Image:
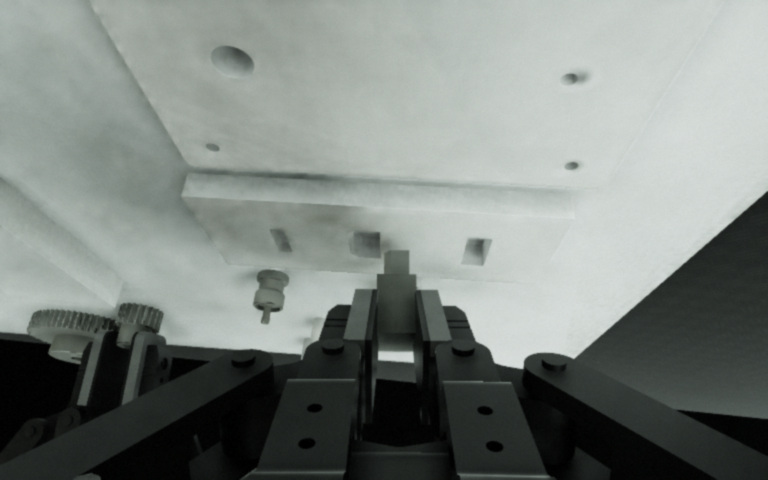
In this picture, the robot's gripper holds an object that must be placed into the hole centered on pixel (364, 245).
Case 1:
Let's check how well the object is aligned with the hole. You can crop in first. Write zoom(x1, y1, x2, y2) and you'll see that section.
zoom(270, 200, 470, 400)
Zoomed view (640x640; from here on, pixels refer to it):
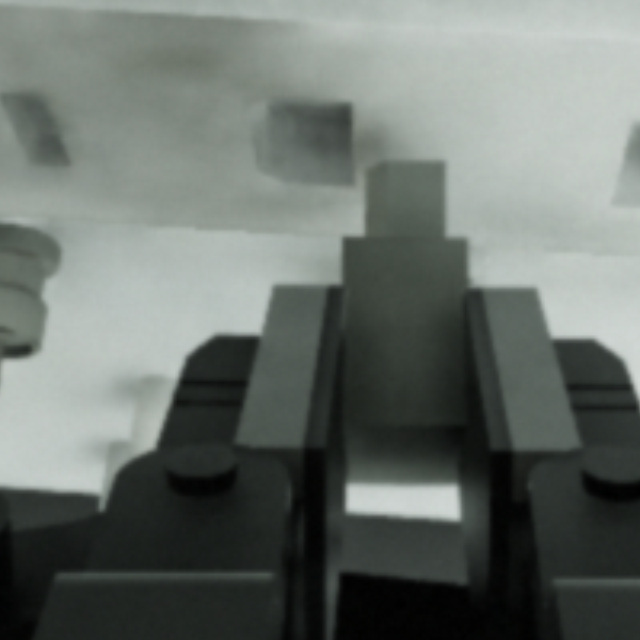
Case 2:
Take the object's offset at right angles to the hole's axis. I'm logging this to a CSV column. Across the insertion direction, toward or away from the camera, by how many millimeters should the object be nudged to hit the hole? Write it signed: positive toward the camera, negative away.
-4.9
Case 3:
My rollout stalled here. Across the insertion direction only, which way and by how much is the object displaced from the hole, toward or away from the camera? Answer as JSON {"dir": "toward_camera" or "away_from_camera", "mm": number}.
{"dir": "toward_camera", "mm": 4.9}
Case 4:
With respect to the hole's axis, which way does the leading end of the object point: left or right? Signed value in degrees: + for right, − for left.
-4
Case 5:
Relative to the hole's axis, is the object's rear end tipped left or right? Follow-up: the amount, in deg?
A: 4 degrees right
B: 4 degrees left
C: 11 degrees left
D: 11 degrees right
A
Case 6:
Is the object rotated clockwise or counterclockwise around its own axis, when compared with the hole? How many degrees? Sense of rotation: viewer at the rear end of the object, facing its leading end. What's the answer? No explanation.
0 degrees
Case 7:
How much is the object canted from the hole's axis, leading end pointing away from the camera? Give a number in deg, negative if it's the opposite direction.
0
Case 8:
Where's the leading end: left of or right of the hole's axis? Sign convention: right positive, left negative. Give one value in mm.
+10.9
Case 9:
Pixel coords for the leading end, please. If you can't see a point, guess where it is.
(405,195)
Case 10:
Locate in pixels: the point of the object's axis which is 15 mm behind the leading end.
(404,337)
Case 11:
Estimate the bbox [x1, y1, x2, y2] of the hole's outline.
[249, 100, 355, 187]
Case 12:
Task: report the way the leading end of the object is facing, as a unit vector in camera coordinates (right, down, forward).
[0.02, -0.90, 0.44]
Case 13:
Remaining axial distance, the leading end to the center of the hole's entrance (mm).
7.0 mm
